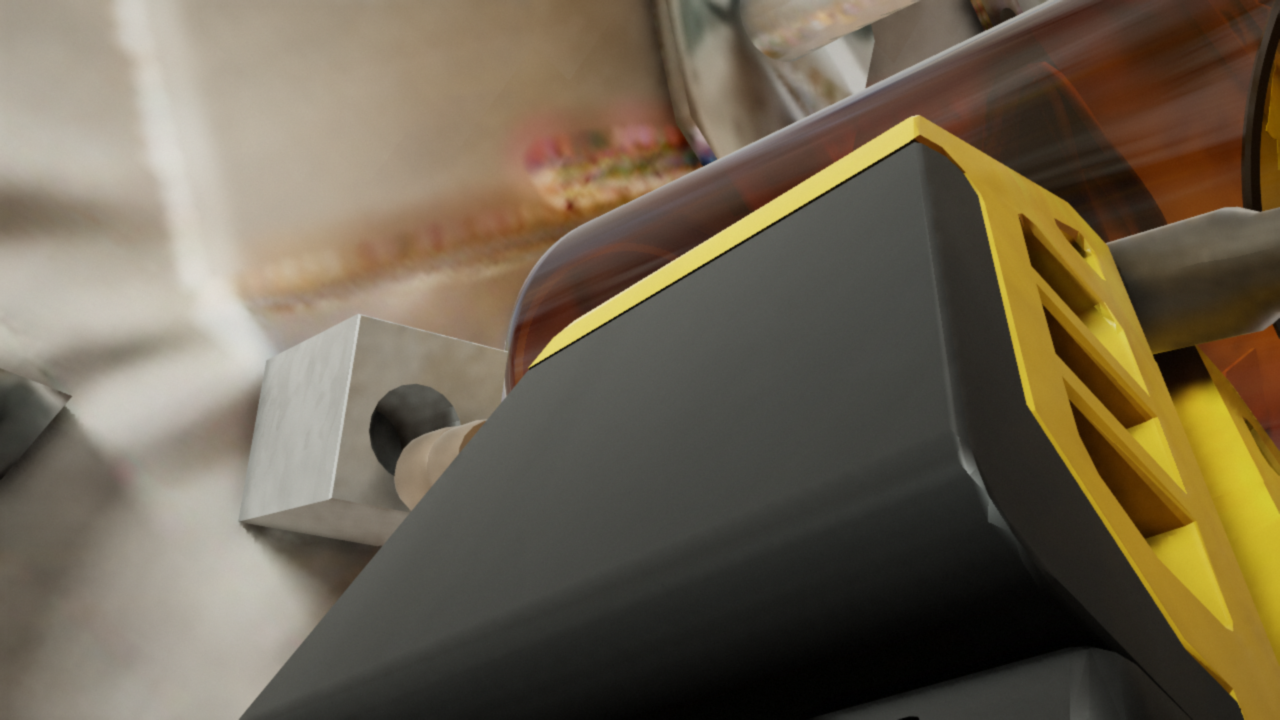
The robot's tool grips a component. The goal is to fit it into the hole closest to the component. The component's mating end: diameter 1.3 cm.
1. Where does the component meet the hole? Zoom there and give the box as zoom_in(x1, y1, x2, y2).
zoom_in(170, 270, 540, 640)
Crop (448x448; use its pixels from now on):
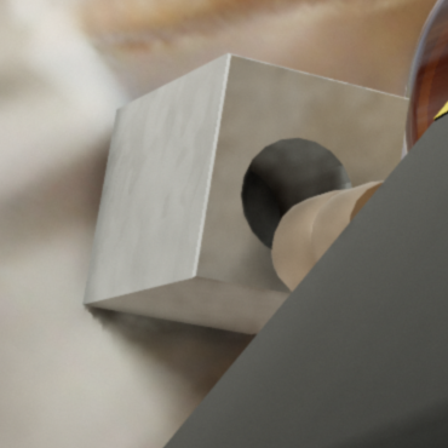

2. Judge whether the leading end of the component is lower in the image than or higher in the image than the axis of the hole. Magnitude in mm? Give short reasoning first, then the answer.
Leading end at (305, 254), hole at (298, 197)
Gap along the axis ≈ 1.7 mm
Pushed straight in, it lands at (299, 256)
Its miss has a component of 56.8 px toward the bottom of the picture
Scale that way ≈ 7.91 px/mm
Offset = 56.8 / 7.91 = 7.2 mm
Answer: 7.2 mm lower

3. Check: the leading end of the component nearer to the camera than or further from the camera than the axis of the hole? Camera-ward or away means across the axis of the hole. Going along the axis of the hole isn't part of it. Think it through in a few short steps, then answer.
Leading end at (305, 254), hole at (298, 197)
Gap along the axis ≈ 1.7 mm
Pushed straight in, it lands at (299, 256)
Its miss has a component of 13.6 px nearer to the camera
Scale that way ≈ 7.3 px/mm
Offset = 13.6 / 7.3 = 1.9 mm
Answer: nearer

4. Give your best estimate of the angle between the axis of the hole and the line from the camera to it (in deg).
24

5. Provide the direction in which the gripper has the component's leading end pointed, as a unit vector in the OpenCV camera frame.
[-0.52, 0.17, 0.84]

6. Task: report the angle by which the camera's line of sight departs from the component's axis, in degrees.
24
